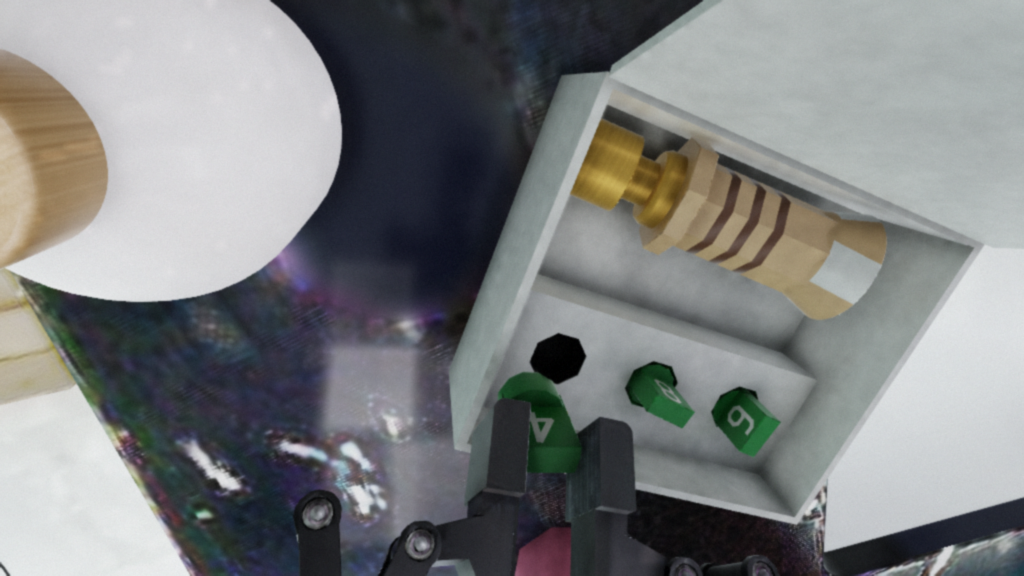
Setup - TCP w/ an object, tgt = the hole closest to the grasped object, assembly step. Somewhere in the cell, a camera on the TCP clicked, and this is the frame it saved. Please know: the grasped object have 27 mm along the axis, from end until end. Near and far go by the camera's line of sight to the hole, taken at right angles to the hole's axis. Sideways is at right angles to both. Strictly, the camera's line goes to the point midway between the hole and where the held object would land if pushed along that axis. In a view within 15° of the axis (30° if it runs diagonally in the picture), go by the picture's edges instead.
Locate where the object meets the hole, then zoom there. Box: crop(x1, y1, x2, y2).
crop(400, 260, 640, 500)
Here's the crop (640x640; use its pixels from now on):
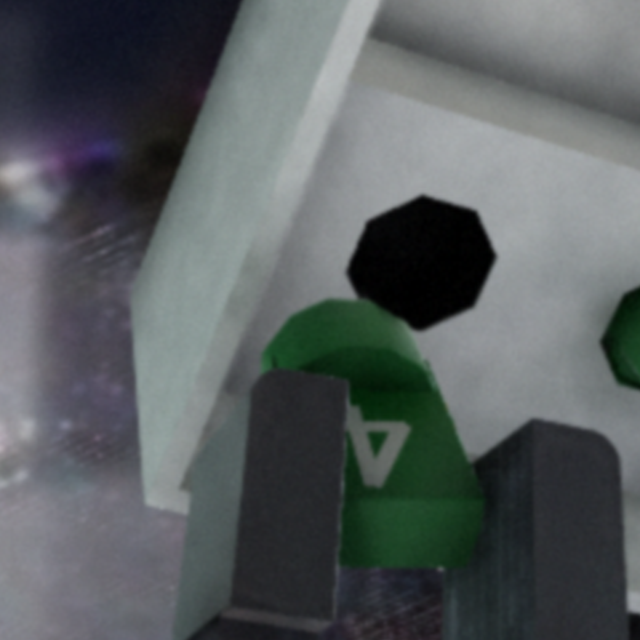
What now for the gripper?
Move the object 12.7 mm right and 12.7 mm away from the camera. Then push it straight in.
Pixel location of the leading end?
[337, 361]
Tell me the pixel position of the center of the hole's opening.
[422, 264]
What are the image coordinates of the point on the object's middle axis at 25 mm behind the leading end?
[383, 518]
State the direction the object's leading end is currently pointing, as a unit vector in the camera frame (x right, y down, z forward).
[-0.13, -0.33, 0.93]
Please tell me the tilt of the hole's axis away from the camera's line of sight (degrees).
32°
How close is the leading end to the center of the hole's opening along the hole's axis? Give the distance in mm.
31.6 mm
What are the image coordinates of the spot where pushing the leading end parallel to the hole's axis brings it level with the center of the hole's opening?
[292, 218]
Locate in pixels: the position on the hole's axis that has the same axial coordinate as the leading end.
[492, 411]
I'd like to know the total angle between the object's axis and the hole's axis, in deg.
2°
